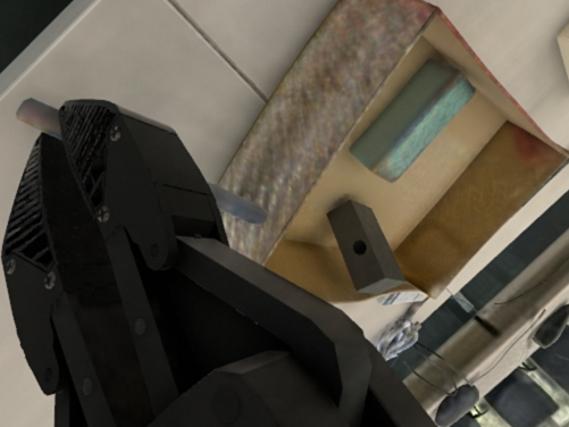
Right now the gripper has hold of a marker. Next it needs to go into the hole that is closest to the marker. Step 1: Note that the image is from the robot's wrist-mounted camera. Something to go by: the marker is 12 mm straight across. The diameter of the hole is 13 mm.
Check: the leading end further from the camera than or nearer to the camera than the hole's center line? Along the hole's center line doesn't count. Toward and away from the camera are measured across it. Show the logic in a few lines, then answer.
Leading end at x=261, y=217, hole at x=359, y=247
Gap along the axis ≈ 142.1 mm
Pushed straight in, it lands at x=367, y=247
Its miss has a component of 7.6 px nearer to the camera
Scale that way ≈ 1.07 px/mm
Offset = 7.6 / 1.07 = 7.1 mm
Final answer: nearer
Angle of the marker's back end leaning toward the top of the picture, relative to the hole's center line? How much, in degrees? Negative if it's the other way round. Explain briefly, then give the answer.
Leading end at x=261, y=217
50 mm back along its center line: x=201, y=189
If it were straight, that would be at x=201, y=200
The difference has a component of 10.6 px toward the top of the picture
At about 1.89 px/mm, that's 10.6 / 1.89 = 5.6 mm
Its back end leans asin(5.6 / 50) = 6° that way, so its leading end points toward the bottom of the picture
Final answer: 6
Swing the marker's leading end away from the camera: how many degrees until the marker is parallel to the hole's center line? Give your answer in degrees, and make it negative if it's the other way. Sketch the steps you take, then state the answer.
Leading end at x=261, y=217
50 mm back along its center line: x=201, y=189
If it were straight, that would be at x=201, y=200
The difference has a component of 3.6 px further from the camera
At about 1.13 px/mm, that's 3.6 / 1.13 = 3.2 mm
Its back end leans asin(3.2 / 50) = 4° that way, so its leading end points nearer to the camera
Final answer: 4
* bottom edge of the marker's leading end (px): x=258, y=226
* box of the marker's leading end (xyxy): [255, 209, 268, 226]
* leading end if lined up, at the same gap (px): x=253, y=218
